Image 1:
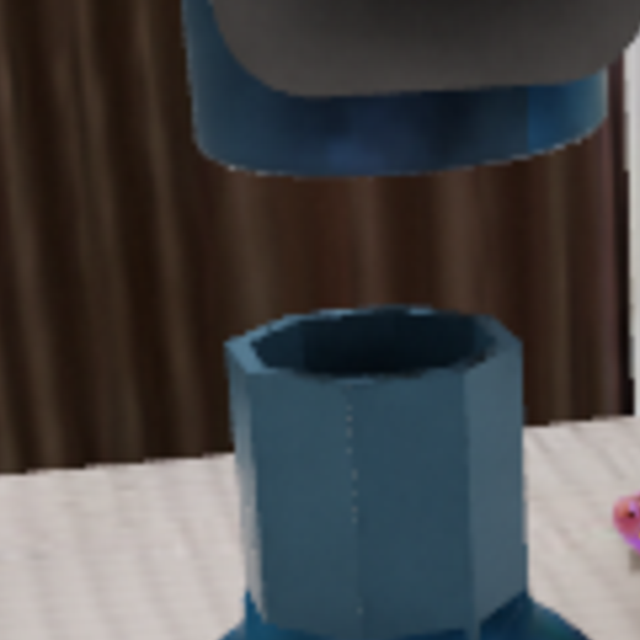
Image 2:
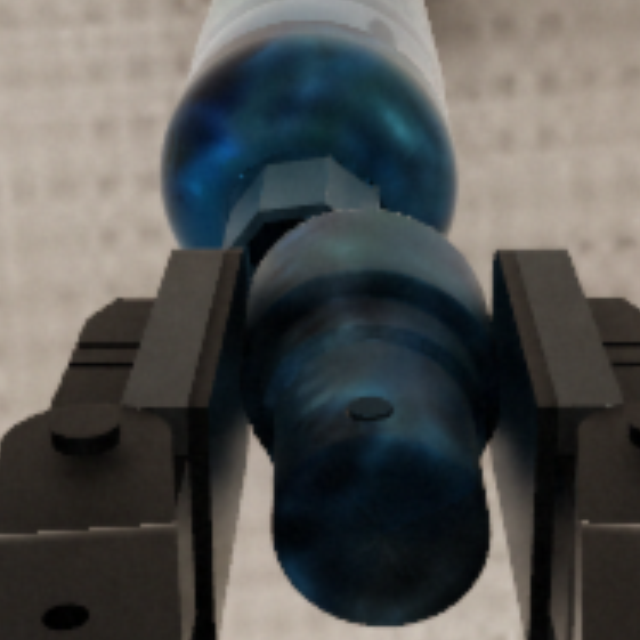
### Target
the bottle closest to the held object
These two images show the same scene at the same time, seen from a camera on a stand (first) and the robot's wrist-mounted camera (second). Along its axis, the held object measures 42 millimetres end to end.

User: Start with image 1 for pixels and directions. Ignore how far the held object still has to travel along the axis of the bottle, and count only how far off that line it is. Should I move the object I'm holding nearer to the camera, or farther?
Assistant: I should move it farther.

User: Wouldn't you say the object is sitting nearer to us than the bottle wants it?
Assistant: Yes

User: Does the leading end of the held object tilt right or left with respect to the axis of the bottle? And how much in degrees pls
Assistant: right, 1 degree
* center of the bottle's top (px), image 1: (370, 341)
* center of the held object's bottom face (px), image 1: (403, 137)
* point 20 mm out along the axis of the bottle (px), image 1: (350, 19)
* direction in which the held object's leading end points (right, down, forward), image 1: [0.05, 0.92, 0.39]
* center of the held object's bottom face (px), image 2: (367, 316)
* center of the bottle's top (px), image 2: (303, 283)
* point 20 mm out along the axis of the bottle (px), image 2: (298, 360)
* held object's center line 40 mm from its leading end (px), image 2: (367, 522)
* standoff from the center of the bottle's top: 14.1 mm
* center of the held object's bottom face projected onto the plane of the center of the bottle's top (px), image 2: (366, 265)
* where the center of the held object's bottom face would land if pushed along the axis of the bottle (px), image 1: (416, 368)

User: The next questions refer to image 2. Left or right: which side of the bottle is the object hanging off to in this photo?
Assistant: right

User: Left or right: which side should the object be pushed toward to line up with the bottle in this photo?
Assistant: left
